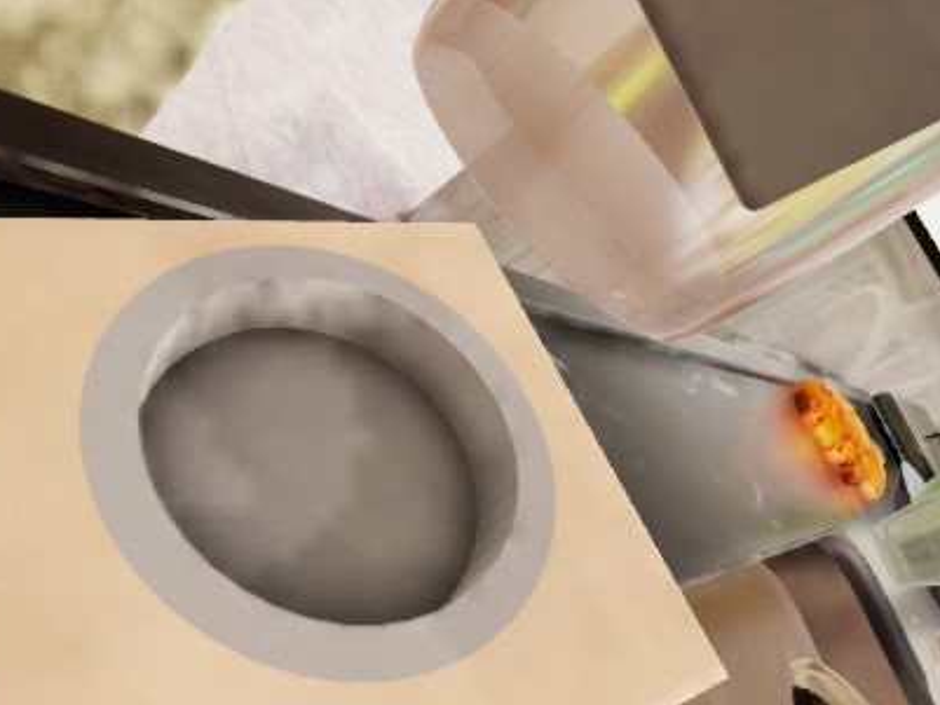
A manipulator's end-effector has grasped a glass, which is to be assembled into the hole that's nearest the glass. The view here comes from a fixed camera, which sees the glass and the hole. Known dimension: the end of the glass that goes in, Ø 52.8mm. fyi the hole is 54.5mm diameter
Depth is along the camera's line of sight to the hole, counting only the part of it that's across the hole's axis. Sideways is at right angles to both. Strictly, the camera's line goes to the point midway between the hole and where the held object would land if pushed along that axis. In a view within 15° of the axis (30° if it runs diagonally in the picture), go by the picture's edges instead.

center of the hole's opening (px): (347, 429)
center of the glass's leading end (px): (560, 185)
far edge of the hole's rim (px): (426, 322)
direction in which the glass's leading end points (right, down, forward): [-0.63, 0.53, 0.57]
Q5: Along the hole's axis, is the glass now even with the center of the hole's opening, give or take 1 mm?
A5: no
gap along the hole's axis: 33.7 mm
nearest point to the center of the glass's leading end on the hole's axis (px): (457, 265)
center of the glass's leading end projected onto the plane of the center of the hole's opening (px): (444, 341)
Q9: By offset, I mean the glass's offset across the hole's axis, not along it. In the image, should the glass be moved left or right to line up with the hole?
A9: Left
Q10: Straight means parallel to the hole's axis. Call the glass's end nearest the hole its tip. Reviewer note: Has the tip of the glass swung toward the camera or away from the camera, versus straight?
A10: The tip has swung 12° toward the camera.
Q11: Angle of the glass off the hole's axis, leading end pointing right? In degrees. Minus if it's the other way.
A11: -11
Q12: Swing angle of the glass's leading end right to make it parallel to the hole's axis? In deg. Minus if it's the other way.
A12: 11
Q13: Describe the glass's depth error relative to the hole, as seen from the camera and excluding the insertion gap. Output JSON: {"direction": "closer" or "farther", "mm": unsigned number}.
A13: {"direction": "farther", "mm": 25.9}
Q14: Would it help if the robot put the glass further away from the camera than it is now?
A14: No
